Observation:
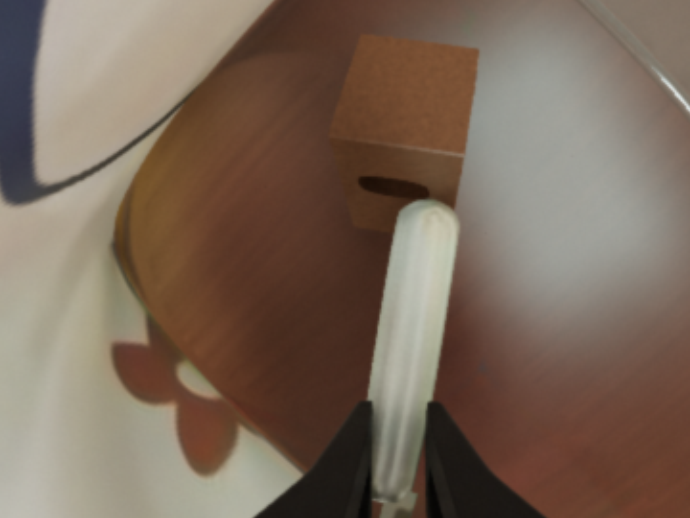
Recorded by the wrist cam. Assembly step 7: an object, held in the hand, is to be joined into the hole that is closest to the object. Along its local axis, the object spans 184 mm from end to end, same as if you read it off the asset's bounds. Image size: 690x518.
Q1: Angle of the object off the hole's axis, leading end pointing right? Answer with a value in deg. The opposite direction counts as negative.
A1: 0

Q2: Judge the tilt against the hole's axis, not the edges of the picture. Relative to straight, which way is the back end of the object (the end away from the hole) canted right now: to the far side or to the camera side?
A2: Camera side

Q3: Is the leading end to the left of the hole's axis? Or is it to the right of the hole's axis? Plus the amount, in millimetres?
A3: 11.5 mm right

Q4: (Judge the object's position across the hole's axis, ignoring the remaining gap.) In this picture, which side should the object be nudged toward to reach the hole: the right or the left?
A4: It should be nudged toward the left.

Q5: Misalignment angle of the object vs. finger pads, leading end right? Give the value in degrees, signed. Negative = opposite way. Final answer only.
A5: 9

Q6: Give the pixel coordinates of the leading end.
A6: x=431, y=202

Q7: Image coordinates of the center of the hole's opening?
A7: x=393, y=188

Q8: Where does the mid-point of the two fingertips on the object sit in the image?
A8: x=399, y=421

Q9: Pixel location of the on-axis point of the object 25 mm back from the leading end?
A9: x=418, y=280

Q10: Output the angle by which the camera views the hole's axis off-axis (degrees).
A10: 64

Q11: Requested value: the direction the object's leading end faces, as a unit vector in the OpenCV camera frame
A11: [0.16, -0.81, 0.57]

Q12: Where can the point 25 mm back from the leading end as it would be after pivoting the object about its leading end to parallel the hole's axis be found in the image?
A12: x=416, y=286

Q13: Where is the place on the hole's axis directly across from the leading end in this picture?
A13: x=392, y=191
